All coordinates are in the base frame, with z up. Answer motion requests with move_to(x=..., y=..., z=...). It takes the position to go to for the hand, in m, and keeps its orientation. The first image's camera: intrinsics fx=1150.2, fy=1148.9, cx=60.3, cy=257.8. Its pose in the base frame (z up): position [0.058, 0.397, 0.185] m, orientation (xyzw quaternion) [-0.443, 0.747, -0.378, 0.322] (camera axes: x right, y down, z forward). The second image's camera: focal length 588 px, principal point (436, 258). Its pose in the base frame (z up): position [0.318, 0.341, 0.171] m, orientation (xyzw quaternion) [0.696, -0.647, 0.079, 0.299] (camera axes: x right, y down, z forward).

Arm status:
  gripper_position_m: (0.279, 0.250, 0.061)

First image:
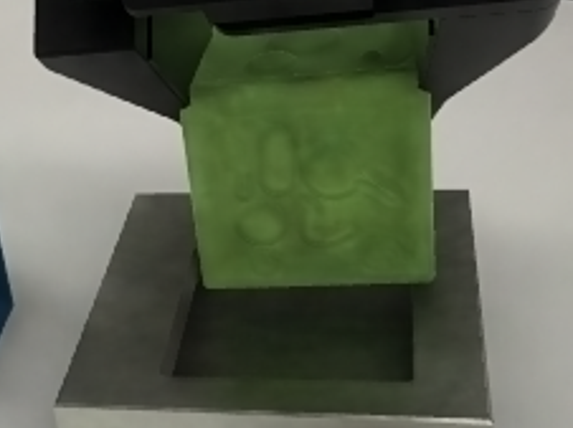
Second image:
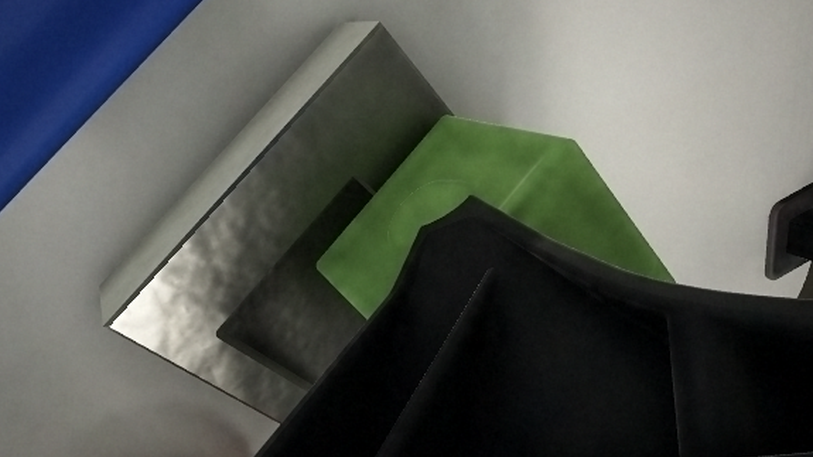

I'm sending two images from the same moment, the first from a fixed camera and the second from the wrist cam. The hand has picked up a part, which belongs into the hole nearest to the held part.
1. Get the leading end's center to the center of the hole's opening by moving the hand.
move_to(x=0.259, y=0.272, z=0.057)
